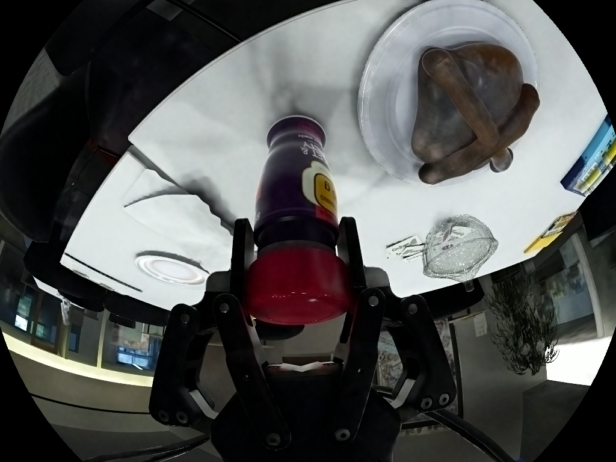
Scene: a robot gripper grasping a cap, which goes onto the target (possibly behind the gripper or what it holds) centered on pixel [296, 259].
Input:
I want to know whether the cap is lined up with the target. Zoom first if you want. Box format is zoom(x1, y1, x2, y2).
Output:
zoom(220, 220, 360, 360)
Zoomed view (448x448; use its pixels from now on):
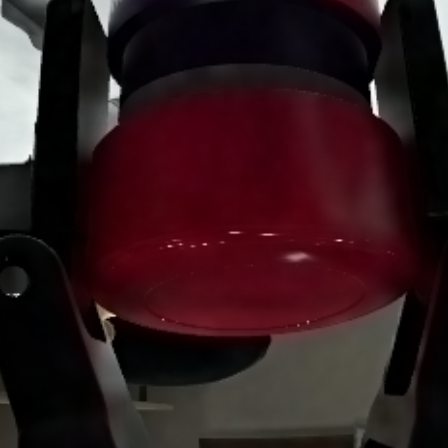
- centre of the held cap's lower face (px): (247, 175)
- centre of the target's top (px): (245, 127)
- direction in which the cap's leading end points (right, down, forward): [-0.07, -0.78, 0.62]
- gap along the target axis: 8.2 mm
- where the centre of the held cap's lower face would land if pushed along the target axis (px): (247, 129)
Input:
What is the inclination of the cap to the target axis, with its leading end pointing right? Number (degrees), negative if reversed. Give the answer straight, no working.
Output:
-2
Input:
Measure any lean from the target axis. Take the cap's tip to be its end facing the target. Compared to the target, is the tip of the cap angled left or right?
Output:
Left.
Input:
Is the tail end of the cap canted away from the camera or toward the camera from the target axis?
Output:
toward
